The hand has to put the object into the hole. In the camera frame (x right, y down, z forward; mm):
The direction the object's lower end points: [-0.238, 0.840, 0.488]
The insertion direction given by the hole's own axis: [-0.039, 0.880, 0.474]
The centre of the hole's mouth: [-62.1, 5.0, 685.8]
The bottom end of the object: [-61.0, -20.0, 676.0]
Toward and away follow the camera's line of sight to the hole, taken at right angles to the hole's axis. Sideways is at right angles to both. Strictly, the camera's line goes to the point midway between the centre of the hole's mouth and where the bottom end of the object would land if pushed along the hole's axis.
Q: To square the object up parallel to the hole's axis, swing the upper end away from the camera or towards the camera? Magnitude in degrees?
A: away, 2.8°
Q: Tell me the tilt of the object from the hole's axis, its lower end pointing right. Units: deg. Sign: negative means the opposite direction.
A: -11.4
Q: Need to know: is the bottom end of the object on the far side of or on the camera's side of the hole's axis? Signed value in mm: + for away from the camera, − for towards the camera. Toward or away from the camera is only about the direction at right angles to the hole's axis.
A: 3.3
